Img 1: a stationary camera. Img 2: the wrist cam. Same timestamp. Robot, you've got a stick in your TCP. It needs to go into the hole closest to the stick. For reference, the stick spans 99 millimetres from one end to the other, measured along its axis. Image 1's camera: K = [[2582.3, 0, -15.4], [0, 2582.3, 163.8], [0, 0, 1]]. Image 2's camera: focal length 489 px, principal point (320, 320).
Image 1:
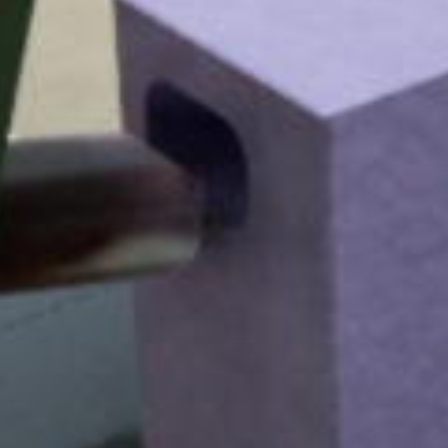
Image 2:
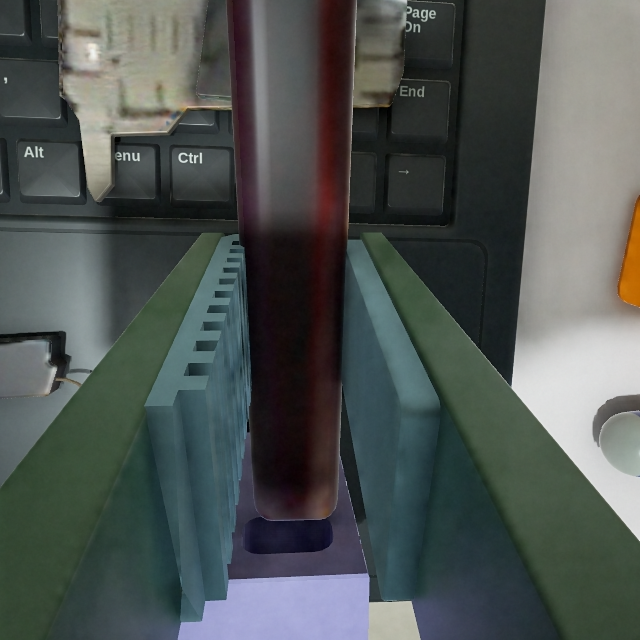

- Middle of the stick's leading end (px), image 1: (170, 199)
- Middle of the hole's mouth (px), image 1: (196, 153)
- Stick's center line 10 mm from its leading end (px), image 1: (83, 208)
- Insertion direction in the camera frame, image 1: [0.86, -0.31, 0.41]
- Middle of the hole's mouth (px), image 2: (287, 533)
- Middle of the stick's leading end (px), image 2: (296, 507)
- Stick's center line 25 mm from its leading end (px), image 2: (295, 401)
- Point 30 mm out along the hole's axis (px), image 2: (285, 378)
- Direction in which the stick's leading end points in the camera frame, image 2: [-0.01, 0.91, 0.41]
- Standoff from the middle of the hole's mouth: 2.0 mm
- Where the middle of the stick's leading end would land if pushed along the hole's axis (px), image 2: (296, 517)
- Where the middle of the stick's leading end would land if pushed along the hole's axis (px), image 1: (187, 192)
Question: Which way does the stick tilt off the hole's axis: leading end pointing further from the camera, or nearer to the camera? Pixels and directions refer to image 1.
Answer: Further
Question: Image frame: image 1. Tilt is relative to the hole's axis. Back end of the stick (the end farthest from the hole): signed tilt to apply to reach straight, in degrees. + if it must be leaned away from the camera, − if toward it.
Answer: 8°
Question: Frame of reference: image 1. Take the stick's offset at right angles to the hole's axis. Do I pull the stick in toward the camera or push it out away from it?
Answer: Pull it in toward the camera, 4.3 mm.
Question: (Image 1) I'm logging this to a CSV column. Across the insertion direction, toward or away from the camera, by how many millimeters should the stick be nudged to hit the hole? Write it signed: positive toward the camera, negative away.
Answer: 4.3
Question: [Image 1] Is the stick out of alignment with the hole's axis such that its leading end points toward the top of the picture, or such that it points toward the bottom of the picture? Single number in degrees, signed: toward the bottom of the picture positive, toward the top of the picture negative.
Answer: 12
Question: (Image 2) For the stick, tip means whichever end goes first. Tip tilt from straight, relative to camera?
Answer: 15° away from the camera.
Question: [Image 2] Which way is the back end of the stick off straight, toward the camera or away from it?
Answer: Toward the camera, by 15°.
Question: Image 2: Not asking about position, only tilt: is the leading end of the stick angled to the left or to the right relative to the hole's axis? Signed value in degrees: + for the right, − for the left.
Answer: 0
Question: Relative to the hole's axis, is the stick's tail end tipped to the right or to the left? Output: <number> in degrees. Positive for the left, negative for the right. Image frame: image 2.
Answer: 0
